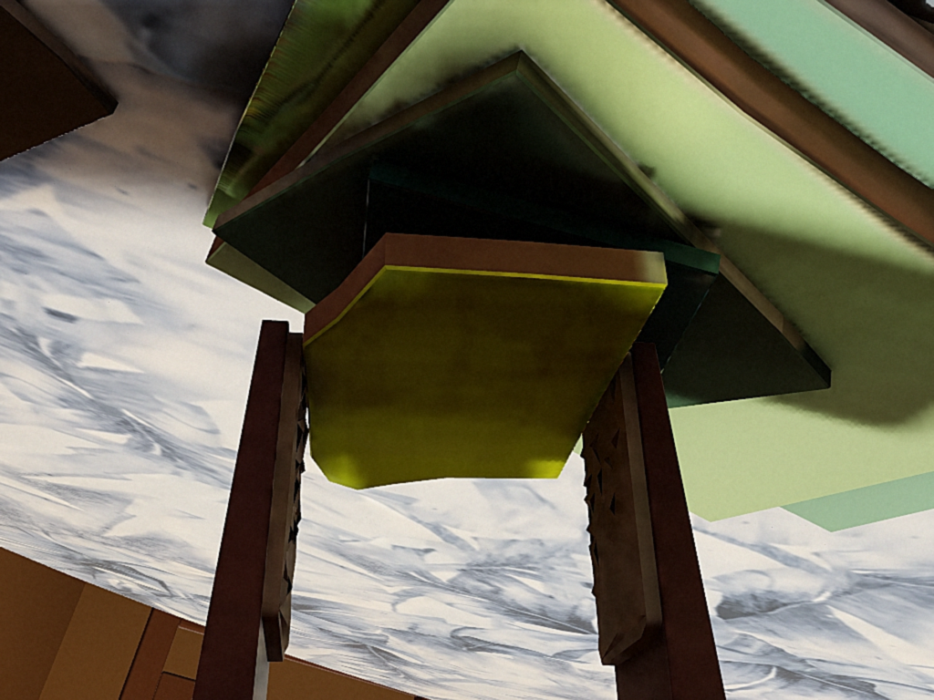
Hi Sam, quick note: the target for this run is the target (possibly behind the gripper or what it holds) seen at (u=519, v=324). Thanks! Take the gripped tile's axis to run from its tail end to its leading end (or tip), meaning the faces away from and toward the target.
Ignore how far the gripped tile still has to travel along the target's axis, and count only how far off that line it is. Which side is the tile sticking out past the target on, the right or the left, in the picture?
left
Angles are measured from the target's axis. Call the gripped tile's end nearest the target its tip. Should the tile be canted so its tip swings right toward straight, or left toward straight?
Right
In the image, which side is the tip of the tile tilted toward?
Left
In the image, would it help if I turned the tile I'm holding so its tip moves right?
Yes
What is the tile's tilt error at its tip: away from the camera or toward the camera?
The tip is off by 3° away from the camera.
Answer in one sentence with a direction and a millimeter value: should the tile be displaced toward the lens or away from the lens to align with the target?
It should be displaced 1.9 mm away from the lens.
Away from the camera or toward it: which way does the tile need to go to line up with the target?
away
